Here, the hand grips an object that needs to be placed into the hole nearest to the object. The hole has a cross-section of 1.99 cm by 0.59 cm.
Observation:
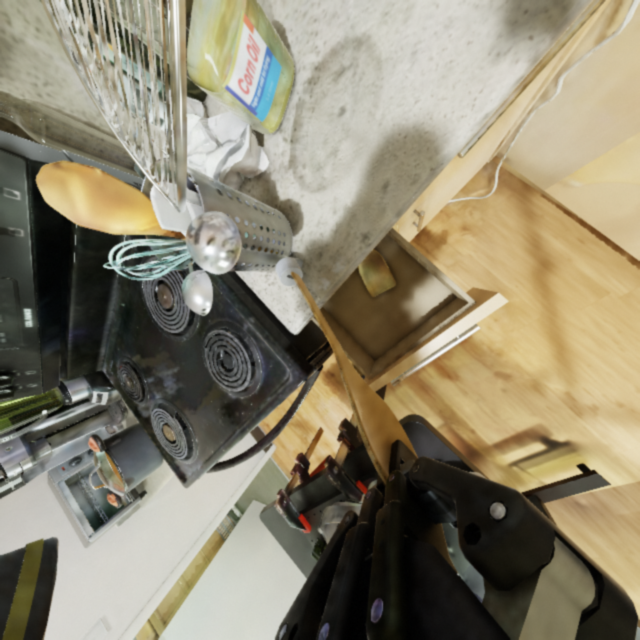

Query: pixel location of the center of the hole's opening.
[291, 277]
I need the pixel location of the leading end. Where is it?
[294, 273]
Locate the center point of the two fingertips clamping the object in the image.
[400, 455]
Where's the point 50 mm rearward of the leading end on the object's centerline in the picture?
[303, 290]
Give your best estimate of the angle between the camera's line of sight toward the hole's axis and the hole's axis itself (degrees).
44°
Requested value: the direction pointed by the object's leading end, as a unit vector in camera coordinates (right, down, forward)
[-0.35, -0.66, 0.67]
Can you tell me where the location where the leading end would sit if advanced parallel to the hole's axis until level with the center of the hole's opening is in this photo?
[293, 270]
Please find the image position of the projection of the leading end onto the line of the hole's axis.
[293, 280]
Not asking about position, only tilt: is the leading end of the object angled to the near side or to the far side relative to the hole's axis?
Far side
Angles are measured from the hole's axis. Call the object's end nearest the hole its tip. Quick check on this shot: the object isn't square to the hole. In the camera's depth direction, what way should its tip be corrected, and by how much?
Toward the camera, 11°
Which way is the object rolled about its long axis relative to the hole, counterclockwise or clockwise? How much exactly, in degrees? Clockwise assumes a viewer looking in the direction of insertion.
Can't tell exactly from this view: probably between 20° clockwise and 9° counterclockwise. I'd look again from closer, or from another side.
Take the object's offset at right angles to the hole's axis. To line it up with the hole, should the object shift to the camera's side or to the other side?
the other side
